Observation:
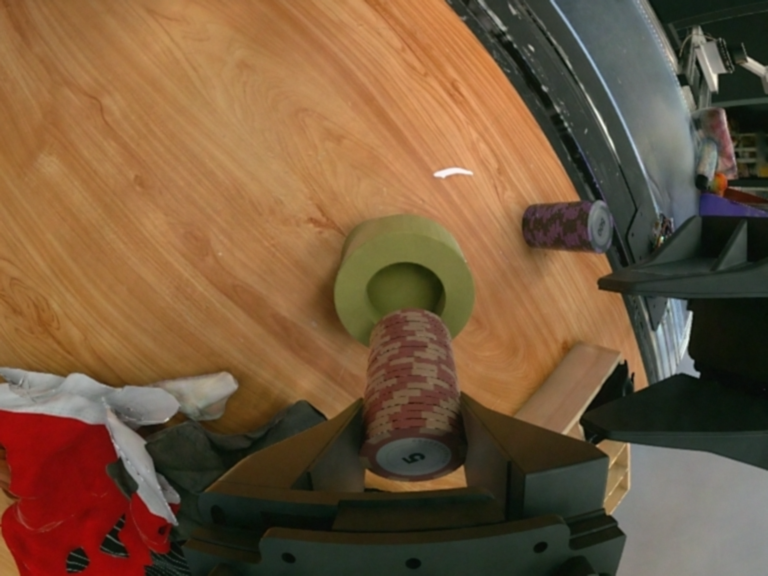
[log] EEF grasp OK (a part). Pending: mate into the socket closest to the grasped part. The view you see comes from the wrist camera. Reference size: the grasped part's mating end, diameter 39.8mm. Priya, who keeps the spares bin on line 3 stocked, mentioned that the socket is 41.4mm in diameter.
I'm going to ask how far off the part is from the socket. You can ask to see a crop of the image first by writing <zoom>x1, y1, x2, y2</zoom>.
<zoom>280, 210, 570, 500</zoom>
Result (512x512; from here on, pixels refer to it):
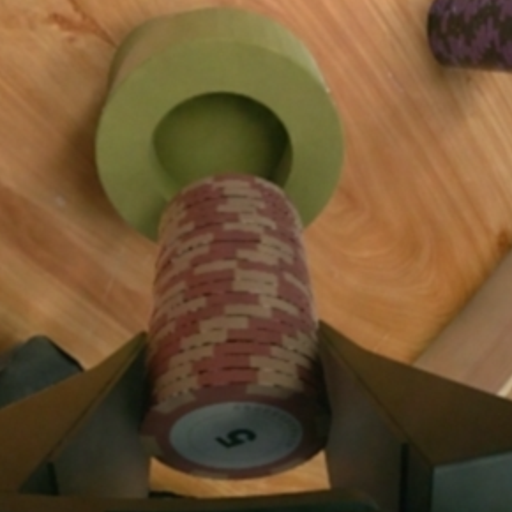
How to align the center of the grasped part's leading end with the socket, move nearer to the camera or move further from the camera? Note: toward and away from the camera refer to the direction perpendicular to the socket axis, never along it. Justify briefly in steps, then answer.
Leading end at [230, 231], socket at [220, 159]
Gap along the axis ≈ 10.9 mm
Pushed straight in, it lands at [229, 209]
Its miss has a component of 50.3 px further from the camera
Scale that way ≈ 2.99 px/mm
Offset = 50.3 / 2.99 = 16.8 mm
Final answer: nearer
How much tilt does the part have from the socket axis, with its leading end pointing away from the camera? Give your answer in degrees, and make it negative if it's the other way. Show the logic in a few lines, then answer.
If it were straight, the part would be seen about 35° from end-on
It's seen about 40° from end-on
Its rear end leans 40 - 35 = 5° further from the camera, so its leading end points nearer to the camera
Final answer: -5
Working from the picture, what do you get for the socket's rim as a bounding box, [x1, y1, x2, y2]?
[148, 91, 293, 220]
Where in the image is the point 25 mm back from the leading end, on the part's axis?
[232, 295]
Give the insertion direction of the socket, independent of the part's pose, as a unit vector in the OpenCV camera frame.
[0.04, -0.44, 0.90]
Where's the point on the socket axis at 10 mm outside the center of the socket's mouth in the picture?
[220, 177]
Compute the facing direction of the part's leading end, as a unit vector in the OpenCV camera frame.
[0.04, -0.52, 0.86]
